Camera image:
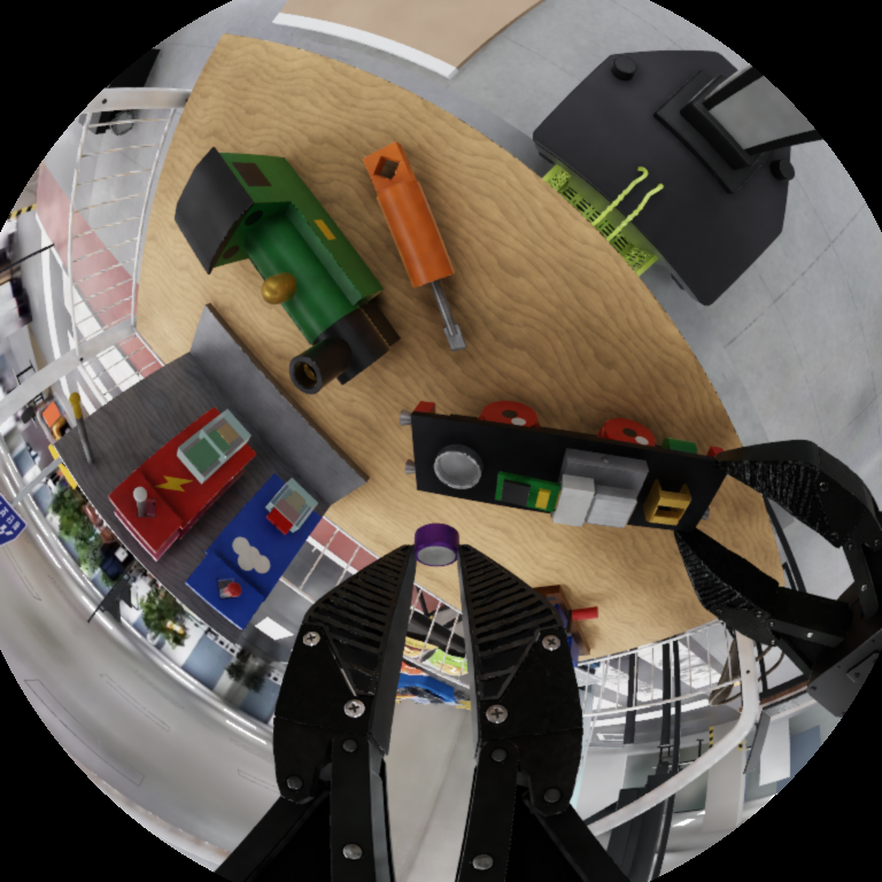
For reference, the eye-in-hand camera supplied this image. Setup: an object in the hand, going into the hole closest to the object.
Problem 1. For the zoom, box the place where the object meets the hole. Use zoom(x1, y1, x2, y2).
zoom(360, 400, 550, 590)
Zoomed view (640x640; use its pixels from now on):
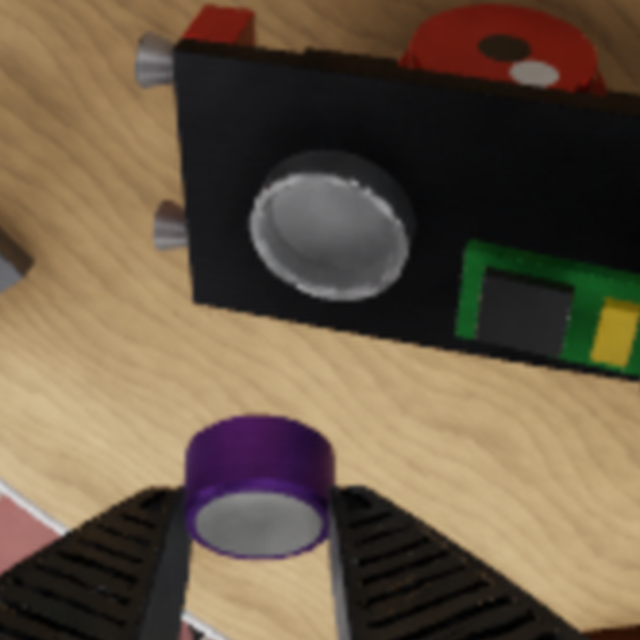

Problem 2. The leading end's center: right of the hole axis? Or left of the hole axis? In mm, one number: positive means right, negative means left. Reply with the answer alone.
2.5

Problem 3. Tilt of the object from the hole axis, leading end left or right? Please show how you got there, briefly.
Leading end at [260, 455]
10 mm back along its center line: [258, 525]
If it were straight, that would be at [234, 519]
The difference has a component of 25.0 px right
At about 8.71 px/mm, that's 25.0 / 8.71 = 2.9 mm
Its tail end leans asin(2.9 / 10) = 17° that way, so its leading end points left
Answer: Left

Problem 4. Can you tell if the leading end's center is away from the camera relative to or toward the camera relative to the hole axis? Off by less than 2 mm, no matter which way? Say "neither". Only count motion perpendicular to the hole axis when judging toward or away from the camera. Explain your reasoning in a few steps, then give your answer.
Leading end at [260, 455], hole at [327, 239]
Gap along the axis ≈ 36.2 mm
Pushed straight in, it lands at [336, 264]
Its miss has a component of 19.8 px away from the camera
Scale that way ≈ 5.18 px/mm
Offset = 19.8 / 5.18 = 3.8 mm
Answer: Away

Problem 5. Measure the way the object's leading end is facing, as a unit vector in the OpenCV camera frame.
[0.01, -0.63, 0.77]

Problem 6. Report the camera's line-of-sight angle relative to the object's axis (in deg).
55°
